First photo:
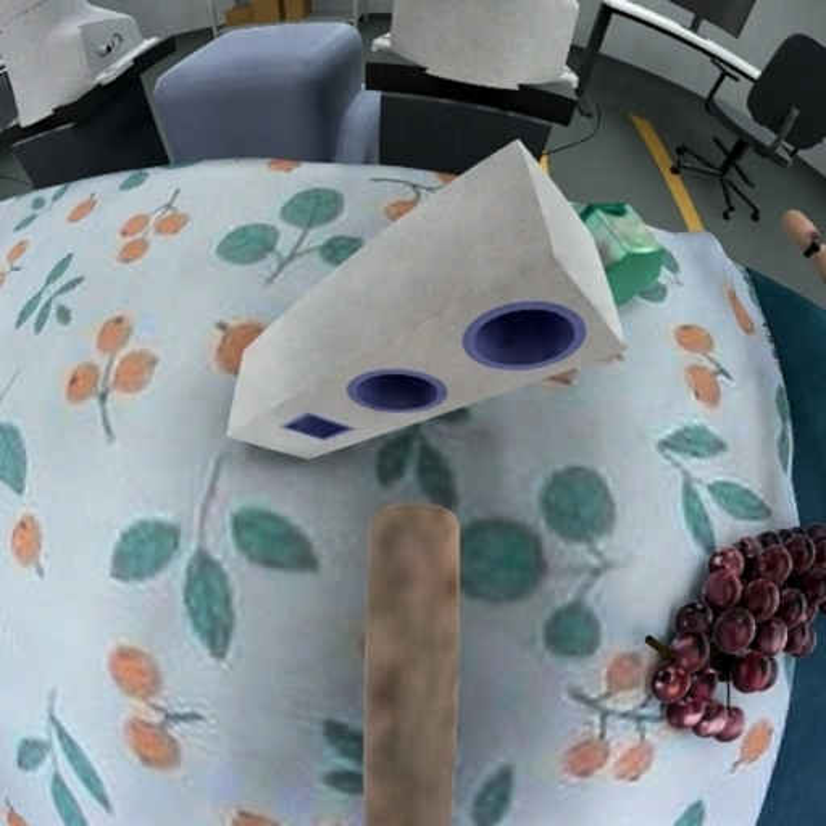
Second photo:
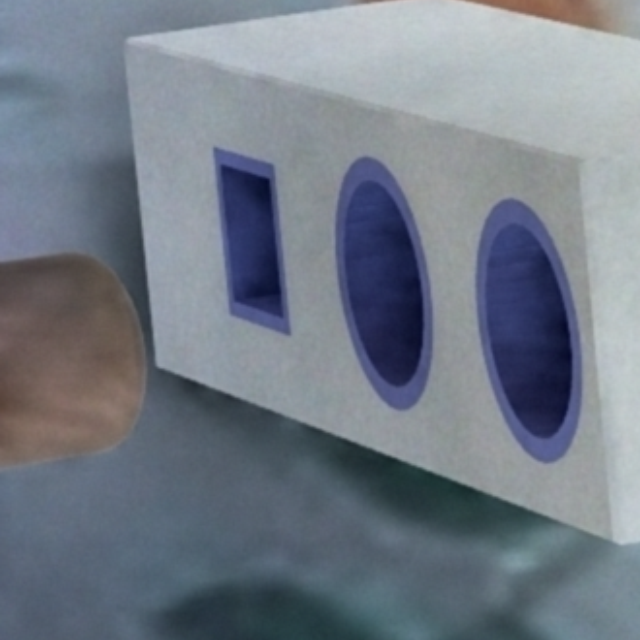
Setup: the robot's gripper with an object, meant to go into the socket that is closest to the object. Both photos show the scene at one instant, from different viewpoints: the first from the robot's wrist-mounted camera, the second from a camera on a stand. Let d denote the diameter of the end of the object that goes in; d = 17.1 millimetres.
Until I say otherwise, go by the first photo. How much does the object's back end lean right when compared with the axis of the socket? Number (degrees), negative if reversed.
0

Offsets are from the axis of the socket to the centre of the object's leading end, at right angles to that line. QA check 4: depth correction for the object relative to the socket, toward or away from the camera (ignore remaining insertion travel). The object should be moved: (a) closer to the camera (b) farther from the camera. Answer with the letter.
b

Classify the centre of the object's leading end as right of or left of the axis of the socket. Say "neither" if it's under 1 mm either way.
right

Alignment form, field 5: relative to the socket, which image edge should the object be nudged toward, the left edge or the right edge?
Left edge

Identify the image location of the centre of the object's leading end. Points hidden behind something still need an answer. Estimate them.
(414, 503)

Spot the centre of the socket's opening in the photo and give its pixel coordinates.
(396, 393)

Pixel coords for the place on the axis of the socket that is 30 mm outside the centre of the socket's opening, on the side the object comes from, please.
(392, 531)

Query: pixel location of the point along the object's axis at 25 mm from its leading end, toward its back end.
(412, 633)

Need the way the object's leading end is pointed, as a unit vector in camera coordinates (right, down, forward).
[0.02, -0.92, 0.39]

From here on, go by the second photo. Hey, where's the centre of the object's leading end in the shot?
(133, 344)

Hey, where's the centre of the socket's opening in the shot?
(383, 283)

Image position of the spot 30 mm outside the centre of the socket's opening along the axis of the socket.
(54, 336)

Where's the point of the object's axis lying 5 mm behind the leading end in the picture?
(77, 353)

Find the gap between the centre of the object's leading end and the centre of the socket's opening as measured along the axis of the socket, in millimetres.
24.9

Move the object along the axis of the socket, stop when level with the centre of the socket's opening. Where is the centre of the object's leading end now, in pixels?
(407, 299)

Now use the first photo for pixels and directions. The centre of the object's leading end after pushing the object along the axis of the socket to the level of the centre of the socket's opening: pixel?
(416, 387)
